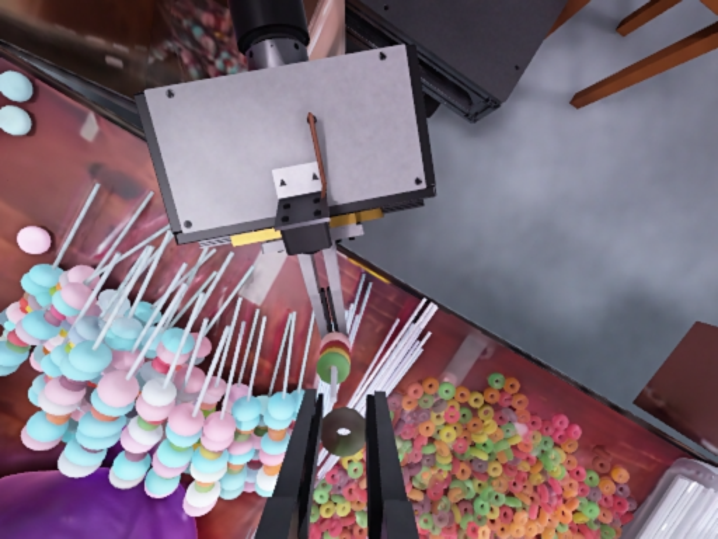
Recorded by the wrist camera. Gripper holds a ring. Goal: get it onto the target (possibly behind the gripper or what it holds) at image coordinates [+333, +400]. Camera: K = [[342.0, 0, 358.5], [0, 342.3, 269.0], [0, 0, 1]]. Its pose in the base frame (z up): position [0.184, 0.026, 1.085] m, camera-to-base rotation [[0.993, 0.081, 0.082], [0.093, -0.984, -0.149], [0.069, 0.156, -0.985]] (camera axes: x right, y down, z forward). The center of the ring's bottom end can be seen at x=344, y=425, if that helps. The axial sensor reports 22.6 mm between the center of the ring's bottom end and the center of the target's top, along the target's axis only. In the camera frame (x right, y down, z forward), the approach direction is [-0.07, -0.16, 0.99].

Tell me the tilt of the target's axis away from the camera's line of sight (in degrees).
30°
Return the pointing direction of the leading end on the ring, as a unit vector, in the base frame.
[0.05, 0.03, -1.00]
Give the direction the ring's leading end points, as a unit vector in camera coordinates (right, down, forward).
[-0.01, -0.18, 0.98]
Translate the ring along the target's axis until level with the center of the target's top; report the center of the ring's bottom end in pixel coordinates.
x=342, y=394
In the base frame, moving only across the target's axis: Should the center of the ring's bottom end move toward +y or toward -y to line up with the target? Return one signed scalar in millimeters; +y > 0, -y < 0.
-3.0
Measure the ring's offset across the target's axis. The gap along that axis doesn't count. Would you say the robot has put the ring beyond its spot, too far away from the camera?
No
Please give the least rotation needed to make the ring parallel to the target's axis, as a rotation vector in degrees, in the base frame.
[-2, 3, 0]
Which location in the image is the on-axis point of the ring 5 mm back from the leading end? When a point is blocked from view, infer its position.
x=343, y=433
